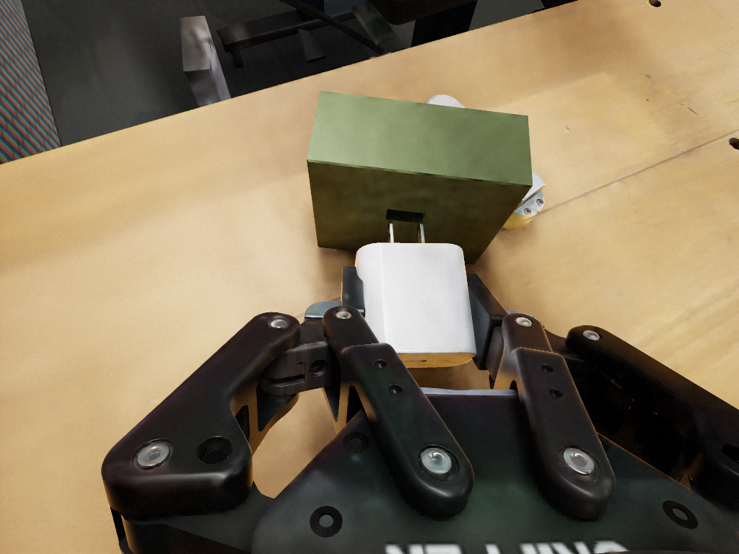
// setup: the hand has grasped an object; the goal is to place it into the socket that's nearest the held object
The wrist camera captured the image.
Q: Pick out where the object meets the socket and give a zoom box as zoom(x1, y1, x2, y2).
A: zoom(330, 200, 540, 410)
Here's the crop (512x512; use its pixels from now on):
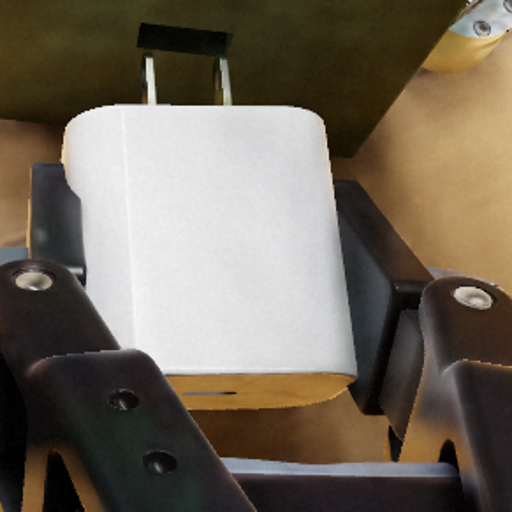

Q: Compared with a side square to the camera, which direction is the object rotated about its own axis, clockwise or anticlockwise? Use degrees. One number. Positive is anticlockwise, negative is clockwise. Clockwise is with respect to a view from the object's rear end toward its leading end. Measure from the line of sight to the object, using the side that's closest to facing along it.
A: -12

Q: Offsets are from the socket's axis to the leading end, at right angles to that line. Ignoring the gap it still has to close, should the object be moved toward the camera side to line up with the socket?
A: No

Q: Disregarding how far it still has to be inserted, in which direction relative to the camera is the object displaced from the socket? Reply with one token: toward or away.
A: toward

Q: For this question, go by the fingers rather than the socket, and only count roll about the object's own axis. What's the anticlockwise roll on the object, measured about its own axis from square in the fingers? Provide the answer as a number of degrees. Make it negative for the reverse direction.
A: +1

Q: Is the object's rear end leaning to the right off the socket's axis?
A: yes

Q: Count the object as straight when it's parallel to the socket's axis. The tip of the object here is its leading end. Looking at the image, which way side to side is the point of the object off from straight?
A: Left
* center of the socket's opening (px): (184, 40)
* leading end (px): (182, 57)
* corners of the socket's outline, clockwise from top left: (140, 22), (234, 33), (225, 57), (135, 47)
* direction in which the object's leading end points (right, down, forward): [-0.03, -0.92, 0.39]
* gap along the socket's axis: 5.4 mm
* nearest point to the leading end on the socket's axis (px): (182, 67)
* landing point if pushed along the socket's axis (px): (184, 31)
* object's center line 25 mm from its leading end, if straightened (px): (173, 191)
